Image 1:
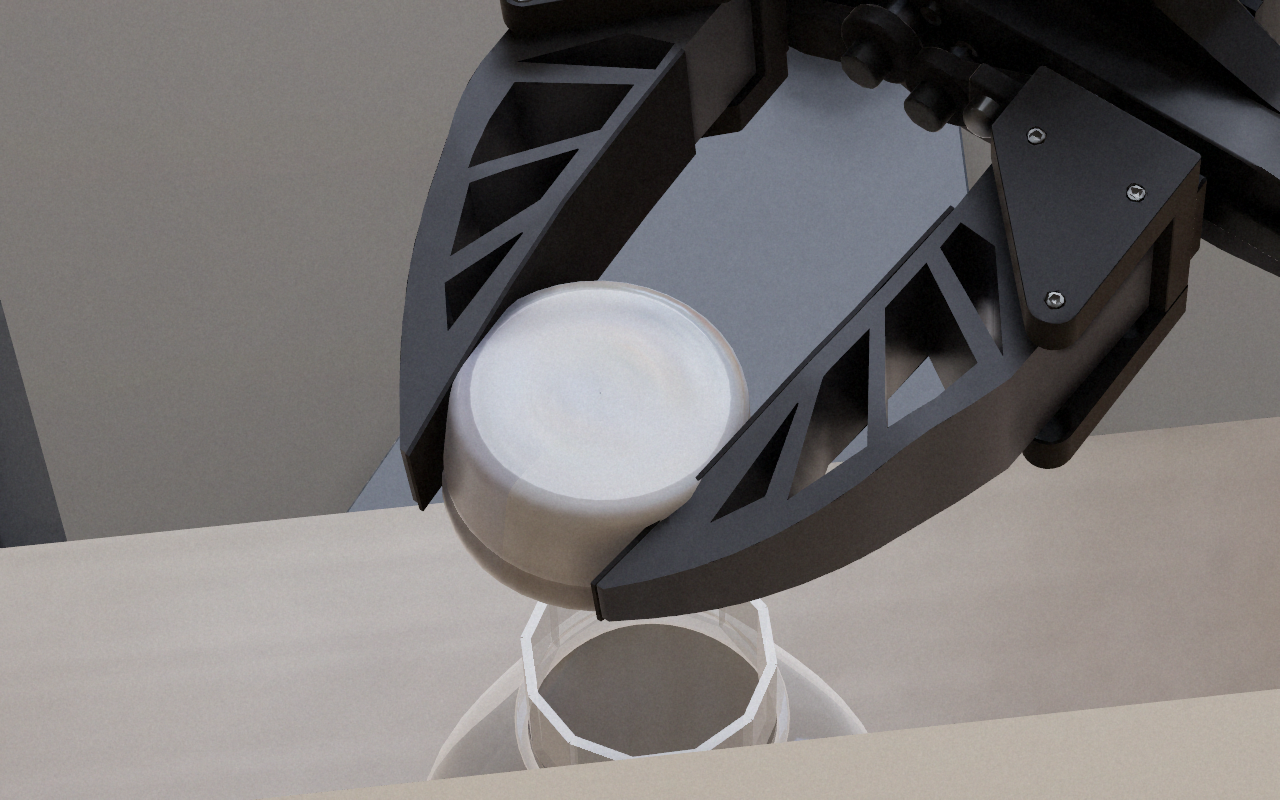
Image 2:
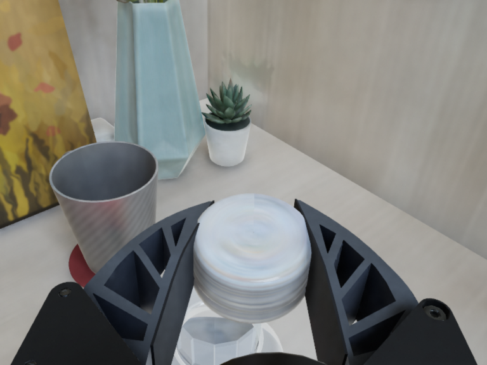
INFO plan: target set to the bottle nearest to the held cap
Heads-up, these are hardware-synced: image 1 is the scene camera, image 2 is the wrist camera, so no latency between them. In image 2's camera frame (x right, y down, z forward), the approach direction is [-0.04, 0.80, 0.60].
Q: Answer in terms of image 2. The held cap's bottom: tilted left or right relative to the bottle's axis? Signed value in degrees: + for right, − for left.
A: +0.2
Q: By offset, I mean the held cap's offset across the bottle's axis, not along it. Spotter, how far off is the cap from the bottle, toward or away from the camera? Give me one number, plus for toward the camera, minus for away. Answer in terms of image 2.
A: +4.6 mm
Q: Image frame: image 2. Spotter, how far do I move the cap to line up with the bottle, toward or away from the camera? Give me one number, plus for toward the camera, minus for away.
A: -4.6 mm
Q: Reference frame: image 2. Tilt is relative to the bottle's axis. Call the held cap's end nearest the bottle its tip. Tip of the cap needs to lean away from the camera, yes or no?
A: No
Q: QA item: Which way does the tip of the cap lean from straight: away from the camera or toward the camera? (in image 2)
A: The tip leans 4.7° away from the camera.
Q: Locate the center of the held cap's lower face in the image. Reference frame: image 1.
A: (596, 484)
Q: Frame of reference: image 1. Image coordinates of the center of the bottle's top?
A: (649, 650)
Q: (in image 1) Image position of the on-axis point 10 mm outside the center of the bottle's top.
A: (648, 615)
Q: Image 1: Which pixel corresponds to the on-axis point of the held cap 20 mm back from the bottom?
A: (600, 396)
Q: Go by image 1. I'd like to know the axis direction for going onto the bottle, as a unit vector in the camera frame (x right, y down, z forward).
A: [0.02, 0.53, 0.85]
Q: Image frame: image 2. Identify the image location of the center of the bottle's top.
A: (218, 307)
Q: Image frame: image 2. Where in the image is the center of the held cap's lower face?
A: (250, 271)
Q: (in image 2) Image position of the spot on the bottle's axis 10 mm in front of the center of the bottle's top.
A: (218, 291)
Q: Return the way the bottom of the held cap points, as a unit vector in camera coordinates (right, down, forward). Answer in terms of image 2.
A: [-0.04, 0.74, 0.67]
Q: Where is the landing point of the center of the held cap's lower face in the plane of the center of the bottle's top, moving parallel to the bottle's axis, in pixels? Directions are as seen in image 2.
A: (247, 318)
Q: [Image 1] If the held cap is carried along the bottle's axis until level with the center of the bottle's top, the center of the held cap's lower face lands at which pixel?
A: (601, 584)
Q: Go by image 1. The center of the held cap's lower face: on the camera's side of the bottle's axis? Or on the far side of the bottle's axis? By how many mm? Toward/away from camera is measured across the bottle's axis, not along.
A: far side, 10.7 mm
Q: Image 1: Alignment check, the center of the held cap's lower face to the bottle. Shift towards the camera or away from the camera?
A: towards
